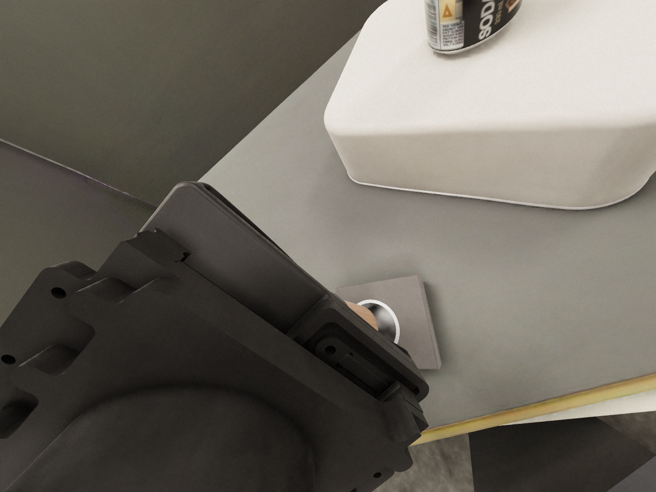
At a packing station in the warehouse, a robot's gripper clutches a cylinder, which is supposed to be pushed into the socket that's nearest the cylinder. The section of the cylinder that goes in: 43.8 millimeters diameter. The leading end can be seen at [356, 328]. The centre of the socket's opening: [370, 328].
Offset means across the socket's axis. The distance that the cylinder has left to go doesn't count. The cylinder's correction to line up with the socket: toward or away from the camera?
Toward
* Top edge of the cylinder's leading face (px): [355, 304]
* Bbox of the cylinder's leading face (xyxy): [336, 304, 378, 353]
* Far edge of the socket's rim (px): [348, 327]
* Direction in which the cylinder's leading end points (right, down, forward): [0.50, 0.33, 0.80]
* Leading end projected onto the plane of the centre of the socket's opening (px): [356, 328]
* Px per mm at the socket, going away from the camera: 1.0
